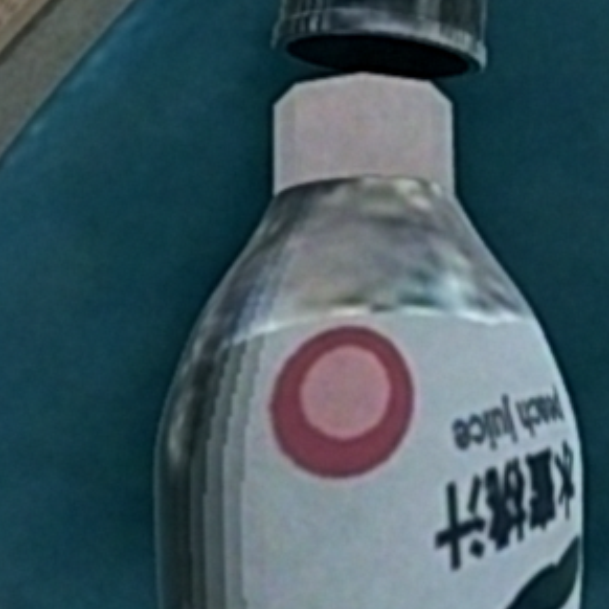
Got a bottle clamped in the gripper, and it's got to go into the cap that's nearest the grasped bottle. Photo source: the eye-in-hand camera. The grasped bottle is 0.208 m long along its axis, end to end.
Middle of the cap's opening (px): [378, 57]
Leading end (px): [362, 102]
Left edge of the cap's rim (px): [284, 49]
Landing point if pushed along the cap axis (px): [367, 58]
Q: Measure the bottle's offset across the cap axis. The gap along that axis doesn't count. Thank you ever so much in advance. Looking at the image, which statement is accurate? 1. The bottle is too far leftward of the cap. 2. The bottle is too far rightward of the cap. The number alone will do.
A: 1
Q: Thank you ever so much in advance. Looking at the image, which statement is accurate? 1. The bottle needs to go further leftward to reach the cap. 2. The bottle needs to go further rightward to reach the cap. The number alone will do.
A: 2
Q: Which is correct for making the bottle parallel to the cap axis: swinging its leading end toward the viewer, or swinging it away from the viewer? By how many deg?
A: 7.6 degrees toward
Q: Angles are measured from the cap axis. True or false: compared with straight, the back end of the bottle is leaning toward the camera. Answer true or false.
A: true
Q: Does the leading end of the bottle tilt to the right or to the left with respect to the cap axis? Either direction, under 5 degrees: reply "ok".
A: Left
